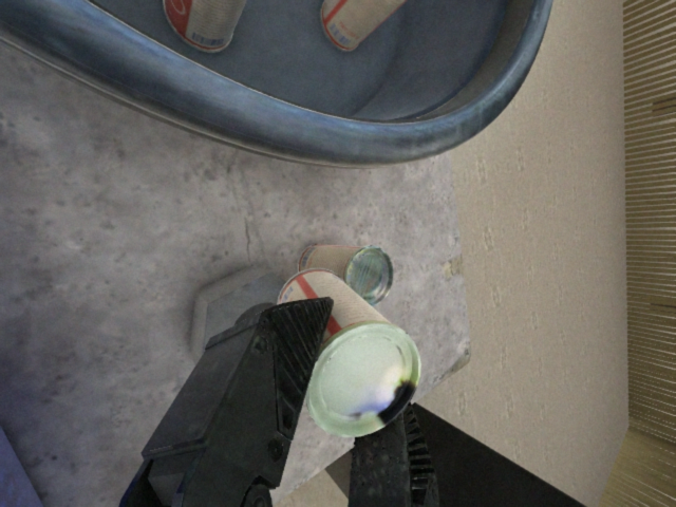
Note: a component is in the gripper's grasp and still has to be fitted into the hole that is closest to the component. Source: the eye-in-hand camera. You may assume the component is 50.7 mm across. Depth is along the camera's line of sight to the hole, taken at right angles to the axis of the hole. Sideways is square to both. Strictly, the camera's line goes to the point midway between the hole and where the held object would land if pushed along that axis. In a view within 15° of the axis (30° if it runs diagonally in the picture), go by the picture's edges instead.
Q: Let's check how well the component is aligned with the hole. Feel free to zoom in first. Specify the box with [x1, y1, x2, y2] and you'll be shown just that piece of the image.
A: [210, 140, 530, 460]
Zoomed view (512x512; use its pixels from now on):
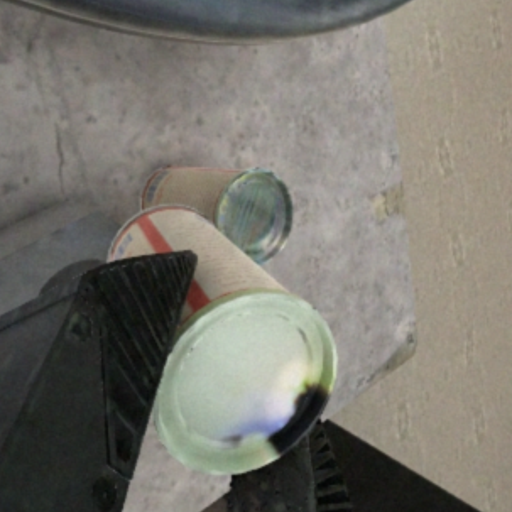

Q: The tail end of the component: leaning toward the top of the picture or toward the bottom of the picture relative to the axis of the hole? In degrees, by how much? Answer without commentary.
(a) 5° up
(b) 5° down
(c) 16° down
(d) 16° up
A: c

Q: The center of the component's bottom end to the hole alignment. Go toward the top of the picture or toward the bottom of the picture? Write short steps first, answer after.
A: Leading end at [166, 260], hole at [87, 313]
Gap along the axis ≈ 44.0 mm
Pushed straight in, it lands at [124, 244]
Its miss has a component of 78.3 px toward the top of the picture
Scale that way ≈ 2.09 px/mm
Offset = 78.3 / 2.09 = 37.5 mm
=> down

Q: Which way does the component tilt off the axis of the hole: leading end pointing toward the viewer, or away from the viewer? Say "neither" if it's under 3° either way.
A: away
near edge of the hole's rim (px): [41, 288]
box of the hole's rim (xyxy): [30, 259, 136, 367]
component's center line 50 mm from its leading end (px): [203, 315]
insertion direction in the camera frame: [-0.56, -0.05, 0.83]
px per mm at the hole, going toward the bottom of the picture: 2.2
